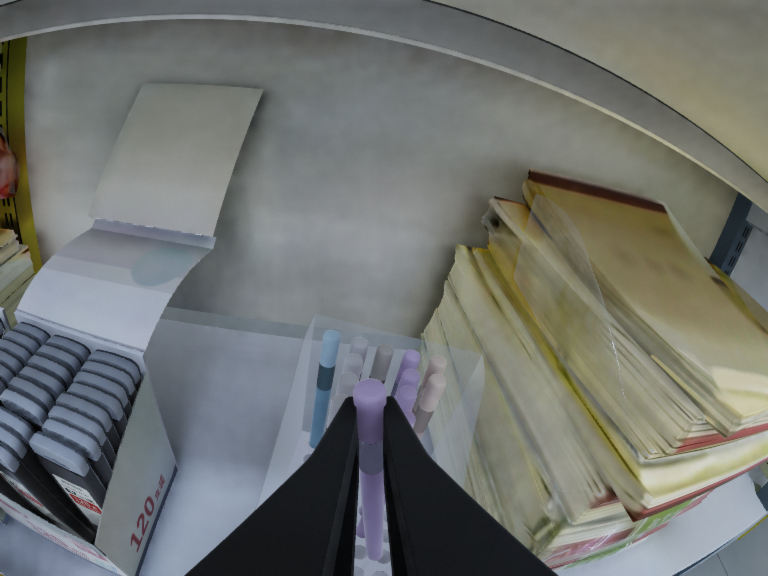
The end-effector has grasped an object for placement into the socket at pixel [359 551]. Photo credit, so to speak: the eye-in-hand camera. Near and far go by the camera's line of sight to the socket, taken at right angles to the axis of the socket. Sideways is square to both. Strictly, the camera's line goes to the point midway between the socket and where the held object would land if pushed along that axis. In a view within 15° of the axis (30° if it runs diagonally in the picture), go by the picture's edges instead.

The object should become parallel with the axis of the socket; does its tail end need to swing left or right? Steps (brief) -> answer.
Bottom at (374, 554)
50 mm back along its center line: (373, 520)
If it were straight, that would be at (396, 518)
The difference has a component of 19.7 px left
At about 2.32 px/mm, that's 19.7 / 2.32 = 8.5 mm
Its tail end leans asin(8.5 / 50) = 10° that way, so its bottom points right
So: Right

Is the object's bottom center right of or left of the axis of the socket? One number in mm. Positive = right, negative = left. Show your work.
Bottom at (374, 554), socket at (359, 551)
Gap along the axis ≈ 9.2 mm
Pushed straight in, it lands at (371, 559)
Its miss has a component of 14.2 px right
Scale that way ≈ 1.8 px/mm
Offset = 14.2 / 1.8 = 7.9 mm
So: 7.9

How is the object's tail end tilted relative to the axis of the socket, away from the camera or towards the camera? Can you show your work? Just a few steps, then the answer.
Bottom at (374, 554)
50 mm back along its center line: (373, 520)
If it were straight, that would be at (396, 518)
The difference has a component of 10.3 px towards the camera
At about 1.99 px/mm, that's 10.3 / 1.99 = 5.2 mm
Its tail end leans asin(5.2 / 50) = 6° that way, so its bottom points away from the camera
So: Towards
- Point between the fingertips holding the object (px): (370, 411)
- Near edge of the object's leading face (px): (371, 560)
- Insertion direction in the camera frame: [-0.21, 0.84, 0.50]
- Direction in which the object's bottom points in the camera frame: [-0.01, 0.85, 0.53]
